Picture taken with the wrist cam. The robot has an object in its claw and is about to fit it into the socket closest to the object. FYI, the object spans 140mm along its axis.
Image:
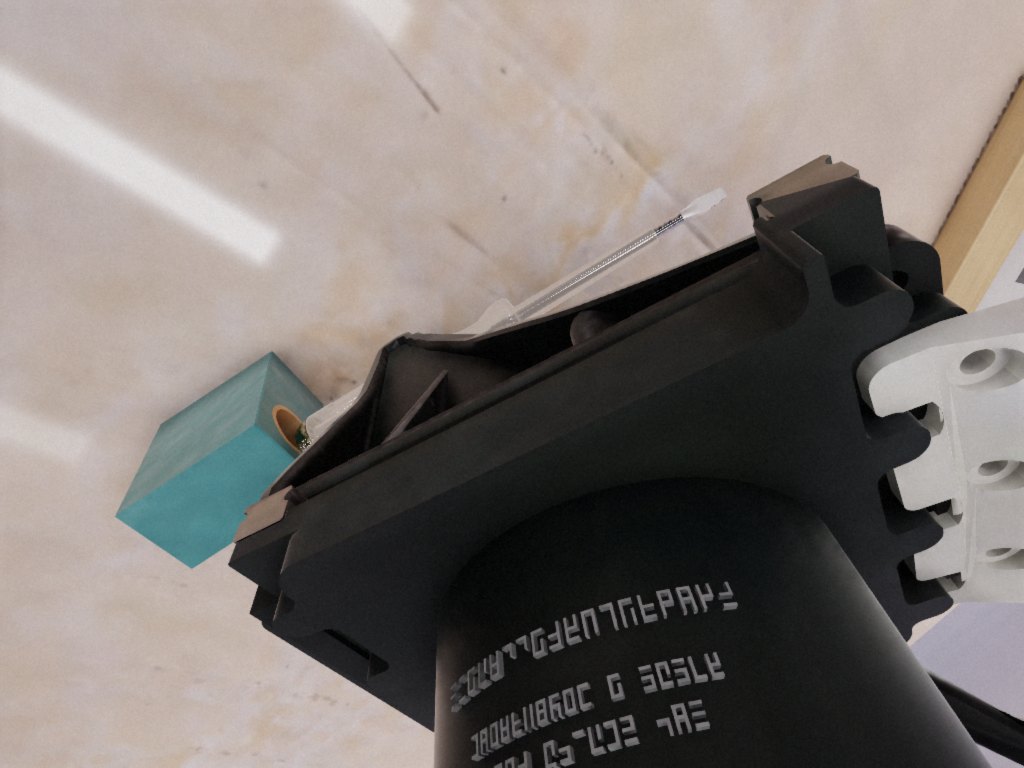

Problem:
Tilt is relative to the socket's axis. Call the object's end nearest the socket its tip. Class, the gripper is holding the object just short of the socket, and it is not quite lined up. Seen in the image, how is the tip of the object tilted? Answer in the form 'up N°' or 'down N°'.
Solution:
up 2°
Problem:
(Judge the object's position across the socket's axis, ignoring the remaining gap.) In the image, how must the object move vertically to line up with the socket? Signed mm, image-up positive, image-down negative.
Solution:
+6 mm
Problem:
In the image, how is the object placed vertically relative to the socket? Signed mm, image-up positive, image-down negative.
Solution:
-6 mm
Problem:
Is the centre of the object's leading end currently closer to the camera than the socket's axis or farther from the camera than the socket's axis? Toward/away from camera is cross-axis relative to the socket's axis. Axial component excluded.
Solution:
Closer
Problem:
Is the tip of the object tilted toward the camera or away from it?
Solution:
away
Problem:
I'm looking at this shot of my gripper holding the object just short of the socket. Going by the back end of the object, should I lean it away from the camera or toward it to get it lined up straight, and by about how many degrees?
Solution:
Away from the camera, 6°
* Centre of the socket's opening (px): [294, 431]
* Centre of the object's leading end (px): [306, 446]
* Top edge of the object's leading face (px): [294, 428]
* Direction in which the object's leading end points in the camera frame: [-0.85, 0.50, 0.13]
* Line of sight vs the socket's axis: 68°
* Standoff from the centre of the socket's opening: 2 mm
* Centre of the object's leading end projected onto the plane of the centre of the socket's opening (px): [299, 450]
